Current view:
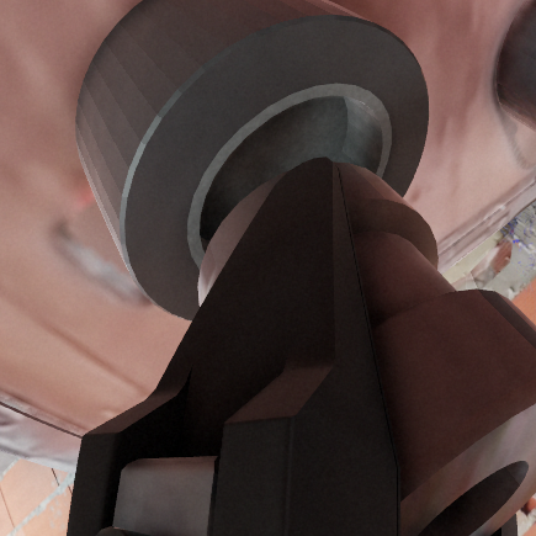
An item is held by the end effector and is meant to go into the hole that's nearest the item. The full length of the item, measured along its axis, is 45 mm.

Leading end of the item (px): (302, 263)
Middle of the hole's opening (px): (298, 193)
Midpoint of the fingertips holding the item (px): (369, 252)
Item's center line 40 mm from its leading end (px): (469, 459)
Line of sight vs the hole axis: 50 degrees
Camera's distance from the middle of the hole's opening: 8.0 cm
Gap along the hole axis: 10.8 mm
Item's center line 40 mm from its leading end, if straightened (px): (489, 464)
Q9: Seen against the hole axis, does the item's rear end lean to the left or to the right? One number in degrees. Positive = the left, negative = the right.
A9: 1
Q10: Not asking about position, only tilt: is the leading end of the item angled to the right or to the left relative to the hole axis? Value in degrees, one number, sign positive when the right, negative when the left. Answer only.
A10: 1
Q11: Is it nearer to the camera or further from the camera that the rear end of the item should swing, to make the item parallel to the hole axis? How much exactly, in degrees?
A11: Further, 17 degrees
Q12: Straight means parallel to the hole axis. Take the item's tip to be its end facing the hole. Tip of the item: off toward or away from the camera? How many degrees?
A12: Away, 17°
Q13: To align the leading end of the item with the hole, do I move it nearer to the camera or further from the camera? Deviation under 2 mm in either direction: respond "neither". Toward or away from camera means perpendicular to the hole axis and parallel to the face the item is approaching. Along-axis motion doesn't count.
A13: neither
